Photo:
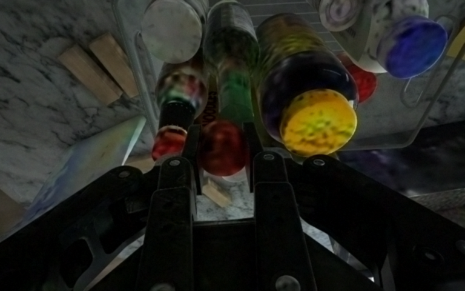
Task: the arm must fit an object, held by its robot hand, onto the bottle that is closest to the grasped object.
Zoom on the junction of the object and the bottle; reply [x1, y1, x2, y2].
[170, 80, 270, 180]
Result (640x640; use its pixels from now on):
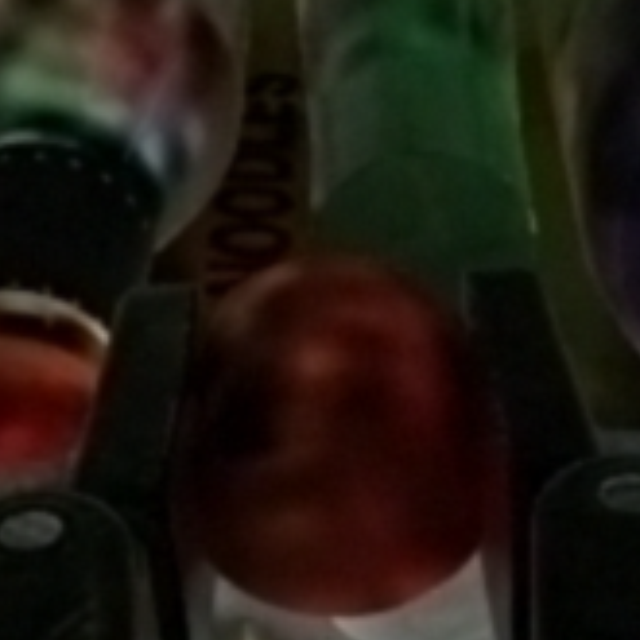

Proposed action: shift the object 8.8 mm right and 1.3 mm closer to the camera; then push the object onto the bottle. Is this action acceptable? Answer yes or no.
No. Swing the object's back end 5 degrees farther from the camera, pivoting on its leading end. Then make that move, and guide it straight on.

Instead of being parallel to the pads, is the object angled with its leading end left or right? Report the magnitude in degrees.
0 degrees

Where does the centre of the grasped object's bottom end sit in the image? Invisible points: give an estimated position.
[333, 374]

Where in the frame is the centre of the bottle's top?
[424, 247]

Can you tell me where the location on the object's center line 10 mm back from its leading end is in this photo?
[335, 445]

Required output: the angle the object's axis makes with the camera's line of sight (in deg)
36

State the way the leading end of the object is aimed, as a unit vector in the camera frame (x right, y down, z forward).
[-0.05, -0.60, 0.80]

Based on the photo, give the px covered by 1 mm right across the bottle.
10.6

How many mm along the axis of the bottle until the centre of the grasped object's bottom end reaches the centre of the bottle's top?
16.3 mm
